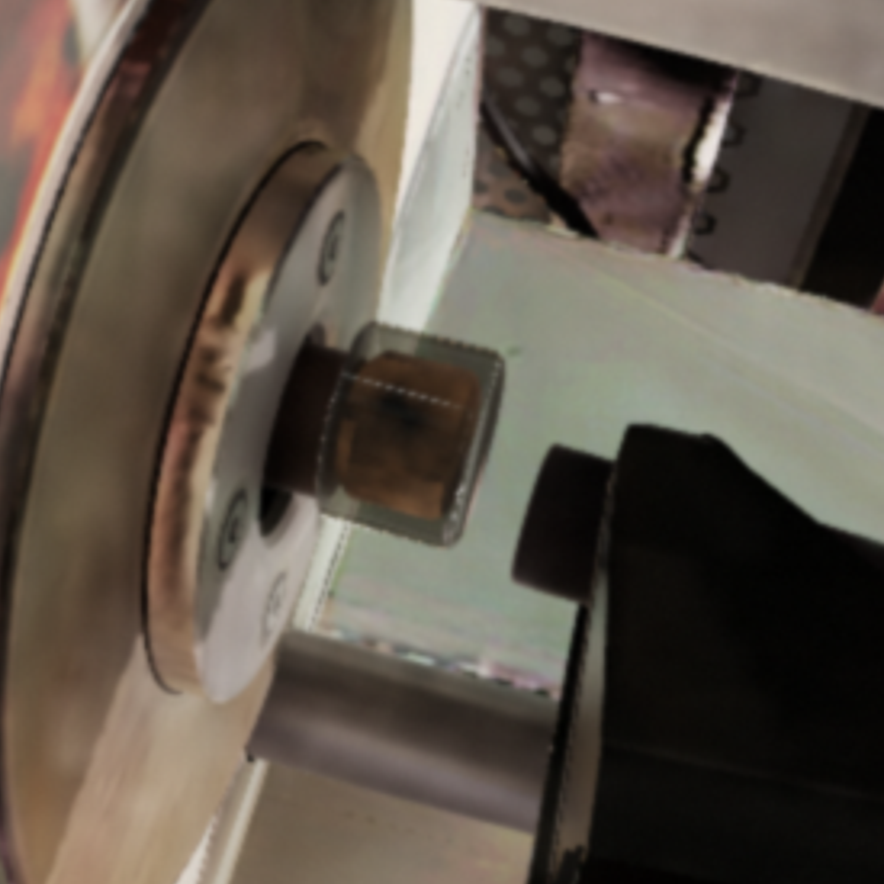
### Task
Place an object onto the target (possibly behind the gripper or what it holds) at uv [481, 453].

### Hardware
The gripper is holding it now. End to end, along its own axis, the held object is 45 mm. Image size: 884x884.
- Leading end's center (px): [530, 512]
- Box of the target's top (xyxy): [454, 355, 508, 550]
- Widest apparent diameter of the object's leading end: 146 px
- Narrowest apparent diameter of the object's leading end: 10 px
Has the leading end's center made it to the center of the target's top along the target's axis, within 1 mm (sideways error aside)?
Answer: No
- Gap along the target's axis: 7.3 mm
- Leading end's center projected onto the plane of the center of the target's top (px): [472, 497]
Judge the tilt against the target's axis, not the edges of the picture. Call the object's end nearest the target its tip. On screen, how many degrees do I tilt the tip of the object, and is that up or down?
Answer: 2°, down
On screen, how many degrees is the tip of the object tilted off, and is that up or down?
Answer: 2°, up
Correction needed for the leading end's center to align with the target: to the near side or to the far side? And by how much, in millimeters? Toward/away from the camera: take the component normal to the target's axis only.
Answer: Unclear from this view: probably between 7.0 mm to the near side and 11.0 mm to the far side. A closer look or another angle would help.
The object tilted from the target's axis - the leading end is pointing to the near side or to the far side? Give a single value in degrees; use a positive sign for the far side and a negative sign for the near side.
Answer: 1
